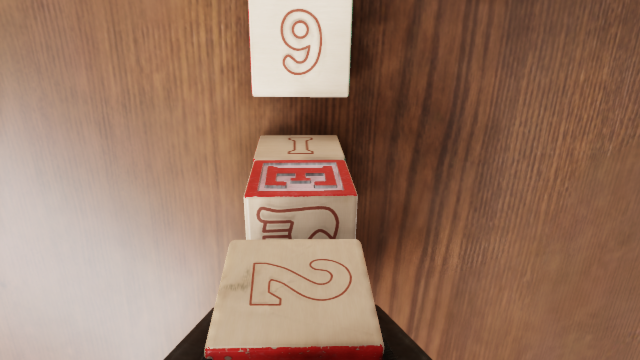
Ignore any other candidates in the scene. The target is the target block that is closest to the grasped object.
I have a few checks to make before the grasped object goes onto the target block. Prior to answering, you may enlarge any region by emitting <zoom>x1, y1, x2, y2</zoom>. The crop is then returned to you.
<zoom>170, 120, 410, 360</zoom>
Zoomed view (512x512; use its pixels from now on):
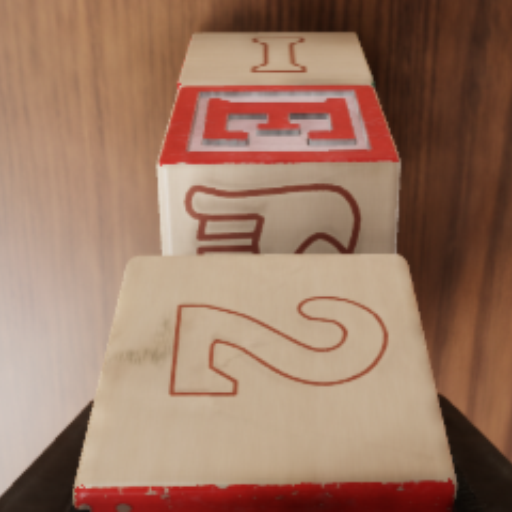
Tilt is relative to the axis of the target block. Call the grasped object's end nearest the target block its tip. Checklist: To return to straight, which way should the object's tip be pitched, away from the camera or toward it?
The tip should be pitched 7° away from the camera.
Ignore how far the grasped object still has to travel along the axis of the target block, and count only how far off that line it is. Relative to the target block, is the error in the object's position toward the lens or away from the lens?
Away from the lens
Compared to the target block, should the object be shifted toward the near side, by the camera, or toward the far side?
Toward the near side, 5 mm.
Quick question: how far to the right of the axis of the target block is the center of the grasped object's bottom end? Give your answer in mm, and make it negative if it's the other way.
-2
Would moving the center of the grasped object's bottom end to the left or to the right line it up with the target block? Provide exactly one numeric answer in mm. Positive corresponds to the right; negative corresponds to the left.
+2
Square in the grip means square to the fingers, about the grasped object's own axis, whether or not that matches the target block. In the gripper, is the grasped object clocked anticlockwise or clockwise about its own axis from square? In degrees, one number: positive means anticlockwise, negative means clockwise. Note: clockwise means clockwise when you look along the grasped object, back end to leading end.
+1
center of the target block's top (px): [280, 272]
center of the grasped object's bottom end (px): [268, 357]
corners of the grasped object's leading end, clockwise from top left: [125, 252], [408, 250], [389, 447], [144, 451]
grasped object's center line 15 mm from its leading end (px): [267, 463]
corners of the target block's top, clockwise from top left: [154, 162], [402, 159], [392, 369], [168, 375]
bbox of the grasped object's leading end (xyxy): [125, 250, 408, 451]
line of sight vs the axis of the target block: 30°
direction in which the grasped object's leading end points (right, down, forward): [-0.05, -0.47, 0.88]
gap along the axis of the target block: 11 mm
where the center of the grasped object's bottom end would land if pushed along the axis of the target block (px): [267, 303]
